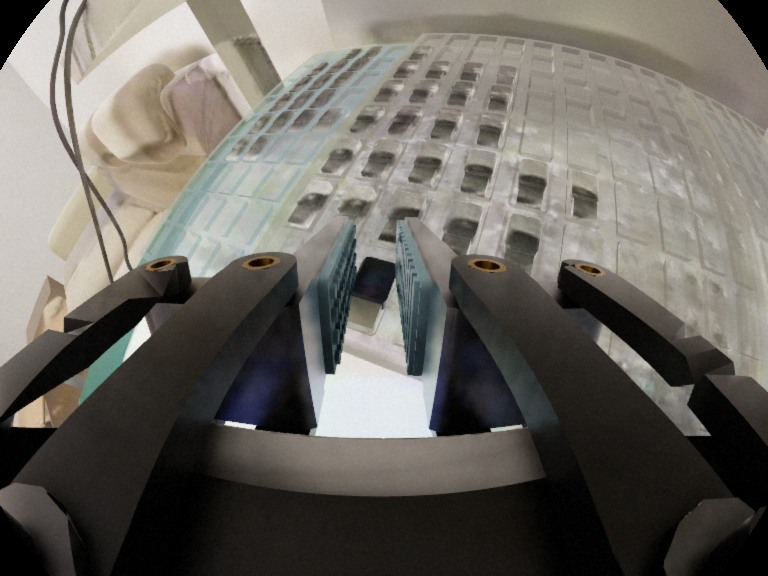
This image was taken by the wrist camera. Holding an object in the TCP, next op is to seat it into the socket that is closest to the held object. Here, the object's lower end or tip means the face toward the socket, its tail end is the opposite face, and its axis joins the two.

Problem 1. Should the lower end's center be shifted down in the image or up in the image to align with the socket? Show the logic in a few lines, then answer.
Lower end at (370, 297), socket at (368, 290)
Gap along the axis ≈ 4.9 mm
Pushed straight in, it lands at (373, 302)
Its miss has a component of 12.4 px down in the image
Scale that way ≈ 2.26 px/mm
Offset = 12.4 / 2.26 = 5.5 mm
Final answer: Up
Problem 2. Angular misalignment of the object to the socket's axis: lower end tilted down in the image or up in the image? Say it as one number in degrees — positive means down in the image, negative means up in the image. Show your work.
Lower end at (370, 297)
10 mm back along its center line: (369, 284)
If it were straight, that would be at (362, 286)
The difference has a component of 2.5 px up in the image
At about 2.51 px/mm, that's 2.5 / 2.51 = 1.0 mm
Its tail end leans asin(1.0 / 10) = 6° that way, so its lower end points down in the image
Final answer: 6
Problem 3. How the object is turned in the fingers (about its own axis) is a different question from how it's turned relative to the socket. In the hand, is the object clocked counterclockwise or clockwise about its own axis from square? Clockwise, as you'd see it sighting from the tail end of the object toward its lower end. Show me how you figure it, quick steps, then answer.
Across its lower end, its midline runs from (353, 292) to (388, 303)
Square in the fingers, that would run from (351, 297) to (389, 298)
So it's rolled about 18° clockwise
Final answer: Clockwise
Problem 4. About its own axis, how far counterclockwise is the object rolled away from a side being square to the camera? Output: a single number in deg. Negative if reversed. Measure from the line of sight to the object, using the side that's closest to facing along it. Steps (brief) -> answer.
Across its lower end, its midline runs from (353, 292) to (388, 303)
Square to the camera, that would run from (351, 298) to (388, 296)
So it's rolled about 22° clockwise
Final answer: -22
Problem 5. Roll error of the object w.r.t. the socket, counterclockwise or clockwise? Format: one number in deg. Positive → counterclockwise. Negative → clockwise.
6
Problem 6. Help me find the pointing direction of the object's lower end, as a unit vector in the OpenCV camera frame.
[-0.01, 0.52, 0.85]
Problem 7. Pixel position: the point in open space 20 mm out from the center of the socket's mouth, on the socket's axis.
(352, 267)
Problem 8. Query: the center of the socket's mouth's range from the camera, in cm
12.5 cm
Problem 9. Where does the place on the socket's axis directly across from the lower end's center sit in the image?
(364, 285)
